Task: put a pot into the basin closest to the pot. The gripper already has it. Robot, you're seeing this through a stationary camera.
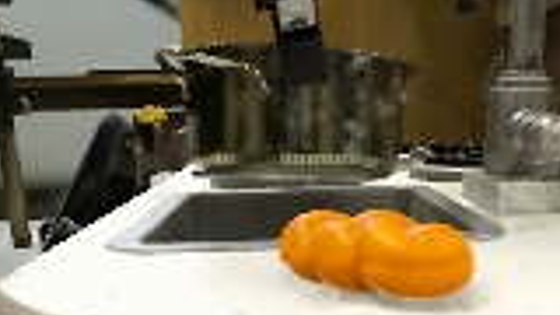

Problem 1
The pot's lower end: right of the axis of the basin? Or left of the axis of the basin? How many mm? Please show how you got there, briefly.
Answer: Leading end at (293, 178), basin at (305, 208)
Gap along the axis ≈ 19.4 mm
Pushed straight in, it lands at (294, 212)
Its miss has a component of 10.8 px left
Scale that way ≈ 1.72 px/mm
Offset = 10.8 / 1.72 = 6.3 mm
Final answer: 6.3 mm left
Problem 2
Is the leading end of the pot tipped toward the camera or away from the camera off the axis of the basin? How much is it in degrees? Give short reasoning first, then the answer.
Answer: If it were straight, the pot would be seen about 85° from end-on
It's seen about 91° from end-on
Its top leans 91 - 85 = 6° away from the camera, so its leading end points toward the camera
Final answer: 6° toward
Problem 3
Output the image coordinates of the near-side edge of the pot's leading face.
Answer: (293, 175)
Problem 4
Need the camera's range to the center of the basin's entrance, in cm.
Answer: 47.6 cm
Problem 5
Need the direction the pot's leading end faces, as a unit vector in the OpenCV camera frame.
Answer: [-0.04, 0.99, 0.12]
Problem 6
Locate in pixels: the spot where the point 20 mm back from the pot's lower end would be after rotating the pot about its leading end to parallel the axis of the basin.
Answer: (291, 142)
